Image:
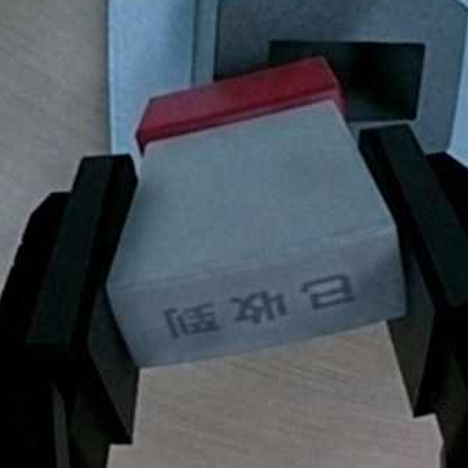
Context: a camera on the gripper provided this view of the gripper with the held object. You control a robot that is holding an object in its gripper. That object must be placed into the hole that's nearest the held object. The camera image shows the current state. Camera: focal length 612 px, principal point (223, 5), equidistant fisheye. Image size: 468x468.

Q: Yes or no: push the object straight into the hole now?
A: No. Tilt the object's rear end 11 deg right, pivoting on its leading end. Roll it 18 deg clockwise, as seen from its rear end. Shift the object 25.2 mm right and 4.6 mm up in the image. Then guide it straight in.
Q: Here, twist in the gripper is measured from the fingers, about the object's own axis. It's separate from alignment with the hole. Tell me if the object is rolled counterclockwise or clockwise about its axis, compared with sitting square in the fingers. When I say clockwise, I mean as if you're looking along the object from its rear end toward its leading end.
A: Counterclockwise
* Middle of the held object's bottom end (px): (244, 116)
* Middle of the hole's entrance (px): (347, 82)
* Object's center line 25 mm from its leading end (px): (248, 166)
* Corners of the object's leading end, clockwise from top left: (147, 97), (322, 54), (339, 134), (170, 174)
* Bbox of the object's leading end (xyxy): [147, 54, 339, 174]
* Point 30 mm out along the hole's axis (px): (407, 125)
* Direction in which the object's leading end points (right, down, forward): [0.01, -0.17, 0.99]
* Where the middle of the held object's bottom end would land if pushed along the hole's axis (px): (239, 109)
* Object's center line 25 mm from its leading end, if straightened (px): (276, 162)
